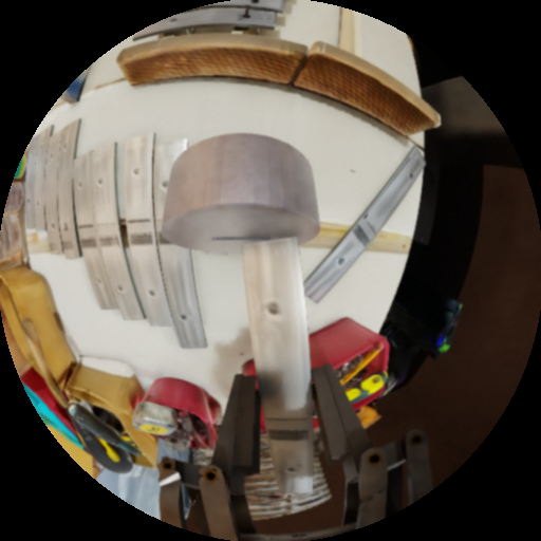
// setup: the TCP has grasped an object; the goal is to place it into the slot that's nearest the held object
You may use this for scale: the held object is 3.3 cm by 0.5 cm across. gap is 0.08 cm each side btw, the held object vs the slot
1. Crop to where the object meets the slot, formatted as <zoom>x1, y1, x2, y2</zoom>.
<zoom>100, 190, 380, 470</zoom>
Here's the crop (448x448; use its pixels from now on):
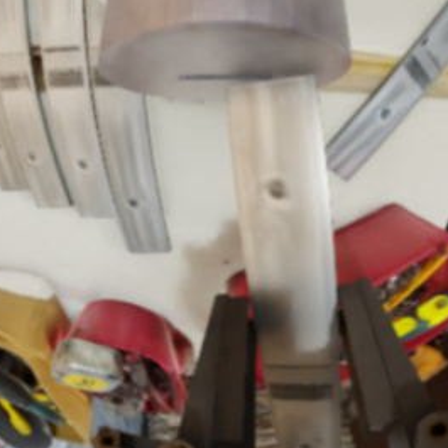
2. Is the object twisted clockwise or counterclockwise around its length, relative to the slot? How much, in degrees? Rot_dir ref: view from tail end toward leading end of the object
Counterclockwise, 22°
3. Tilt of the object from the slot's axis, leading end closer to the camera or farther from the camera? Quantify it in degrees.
Closer, 1°
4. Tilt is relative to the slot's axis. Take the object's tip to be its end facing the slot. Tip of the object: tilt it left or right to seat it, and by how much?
Right by 4°
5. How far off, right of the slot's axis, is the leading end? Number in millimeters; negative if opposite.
16.1
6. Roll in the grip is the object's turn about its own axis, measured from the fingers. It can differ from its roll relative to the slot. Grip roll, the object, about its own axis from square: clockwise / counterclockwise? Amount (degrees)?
Counterclockwise, 10°
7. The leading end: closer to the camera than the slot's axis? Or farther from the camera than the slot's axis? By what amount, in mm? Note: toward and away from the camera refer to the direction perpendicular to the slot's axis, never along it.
Hard to tell from this view: probably between 8.0 mm closer and 2.0 mm farther. A closer look or another angle would help.
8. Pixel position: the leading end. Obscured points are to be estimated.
(269, 82)
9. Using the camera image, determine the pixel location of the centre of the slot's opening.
(224, 77)
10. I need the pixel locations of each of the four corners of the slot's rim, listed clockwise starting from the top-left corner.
(176, 75), (273, 74), (269, 79), (178, 80)
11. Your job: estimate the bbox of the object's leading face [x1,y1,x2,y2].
[223, 74, 316, 90]
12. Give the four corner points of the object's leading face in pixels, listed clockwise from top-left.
(223, 88), (315, 74), (316, 77), (228, 90)
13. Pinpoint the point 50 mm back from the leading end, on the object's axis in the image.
(285, 222)
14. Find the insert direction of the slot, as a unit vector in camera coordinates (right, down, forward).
[-0.04, -0.99, 0.10]
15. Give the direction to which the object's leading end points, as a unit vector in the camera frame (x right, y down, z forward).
[-0.11, -0.99, 0.07]
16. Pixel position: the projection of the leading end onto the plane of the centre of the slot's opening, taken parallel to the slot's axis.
(269, 74)
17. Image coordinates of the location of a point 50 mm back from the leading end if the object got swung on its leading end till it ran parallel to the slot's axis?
(275, 223)
